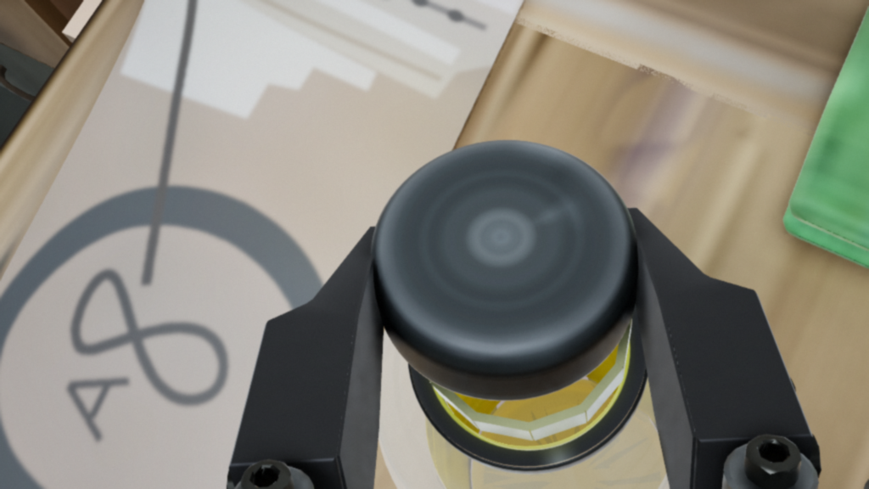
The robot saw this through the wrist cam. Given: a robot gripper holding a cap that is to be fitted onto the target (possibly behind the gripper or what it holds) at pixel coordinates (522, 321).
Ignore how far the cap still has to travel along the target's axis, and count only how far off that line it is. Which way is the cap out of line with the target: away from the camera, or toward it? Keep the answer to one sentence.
It is out of line away from the camera.
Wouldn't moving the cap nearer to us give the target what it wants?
Yes
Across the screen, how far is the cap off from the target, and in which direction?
0.7 mm to the left
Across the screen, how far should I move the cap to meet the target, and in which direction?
0.7 mm to the right
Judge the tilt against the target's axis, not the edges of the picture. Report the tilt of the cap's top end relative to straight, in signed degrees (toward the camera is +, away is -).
-11°
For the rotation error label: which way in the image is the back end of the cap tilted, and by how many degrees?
Right, 6°
